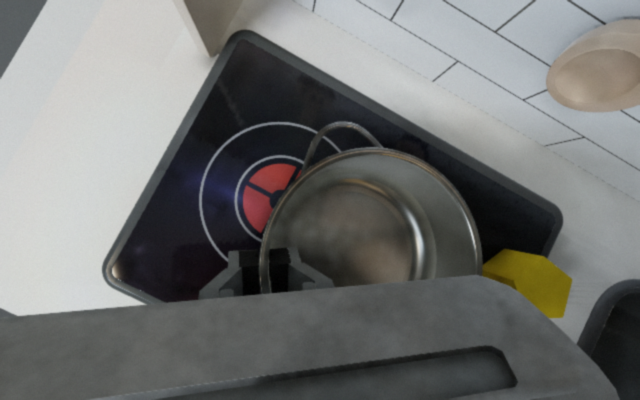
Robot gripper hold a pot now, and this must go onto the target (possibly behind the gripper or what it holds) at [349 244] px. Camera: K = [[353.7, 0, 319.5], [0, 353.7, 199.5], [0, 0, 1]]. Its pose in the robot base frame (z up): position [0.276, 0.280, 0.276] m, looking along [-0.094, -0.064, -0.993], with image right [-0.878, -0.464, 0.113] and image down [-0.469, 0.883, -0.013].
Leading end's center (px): [348, 255]
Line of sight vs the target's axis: 13 deg
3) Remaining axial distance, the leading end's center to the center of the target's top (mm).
Hard to tell from nearly end-on: roughly 0 to 22 mm. A side view would settle it.
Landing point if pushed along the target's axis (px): [344, 253]
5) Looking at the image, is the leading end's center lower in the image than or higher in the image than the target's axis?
Lower
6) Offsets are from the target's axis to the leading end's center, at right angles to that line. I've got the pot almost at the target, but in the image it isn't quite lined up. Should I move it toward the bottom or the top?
top
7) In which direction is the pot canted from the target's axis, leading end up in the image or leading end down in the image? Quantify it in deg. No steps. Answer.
Down, 3 deg
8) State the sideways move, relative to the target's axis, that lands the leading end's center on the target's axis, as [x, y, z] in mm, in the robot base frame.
[-0.2, -7.3, 0.0]
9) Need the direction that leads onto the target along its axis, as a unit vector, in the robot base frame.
[0.00, 0.00, -1.00]
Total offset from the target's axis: 7 mm
